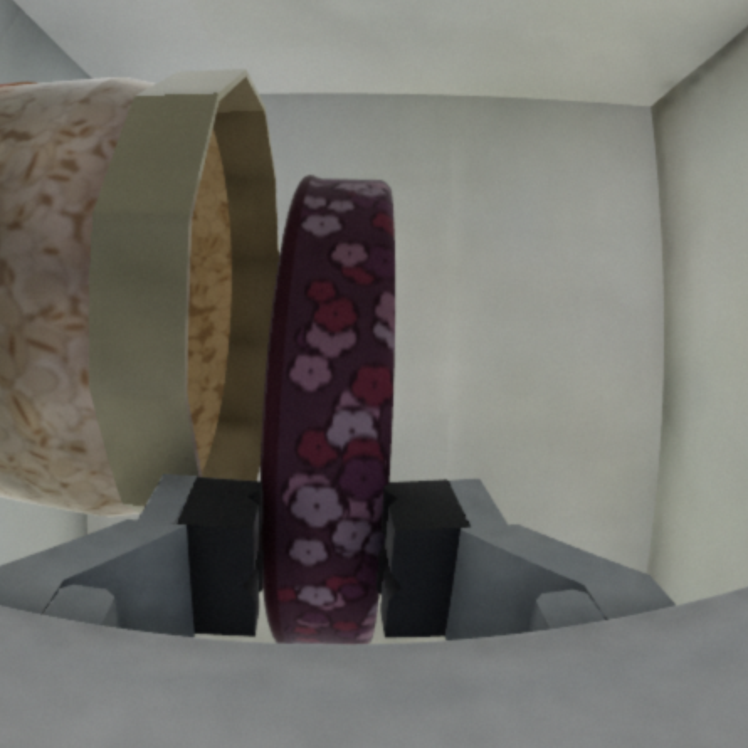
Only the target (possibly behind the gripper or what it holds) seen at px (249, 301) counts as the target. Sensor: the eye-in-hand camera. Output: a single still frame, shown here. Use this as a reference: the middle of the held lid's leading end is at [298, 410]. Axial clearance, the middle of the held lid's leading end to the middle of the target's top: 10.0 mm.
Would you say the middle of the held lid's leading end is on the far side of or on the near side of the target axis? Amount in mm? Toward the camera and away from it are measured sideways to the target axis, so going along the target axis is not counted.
11.2 mm to the far side
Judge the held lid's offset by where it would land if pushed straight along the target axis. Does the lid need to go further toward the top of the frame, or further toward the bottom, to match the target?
Further toward the top
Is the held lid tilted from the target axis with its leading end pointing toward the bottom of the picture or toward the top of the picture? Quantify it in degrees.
0°
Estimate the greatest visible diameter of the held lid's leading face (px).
472
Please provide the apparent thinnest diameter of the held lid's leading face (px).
55
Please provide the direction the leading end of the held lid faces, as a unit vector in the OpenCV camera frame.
[-0.99, -0.03, 0.10]
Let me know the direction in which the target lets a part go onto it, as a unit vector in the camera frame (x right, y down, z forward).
[-1.00, -0.02, 0.09]
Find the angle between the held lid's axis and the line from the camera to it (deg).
84
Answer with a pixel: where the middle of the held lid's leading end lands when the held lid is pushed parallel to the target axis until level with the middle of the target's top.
[254, 408]
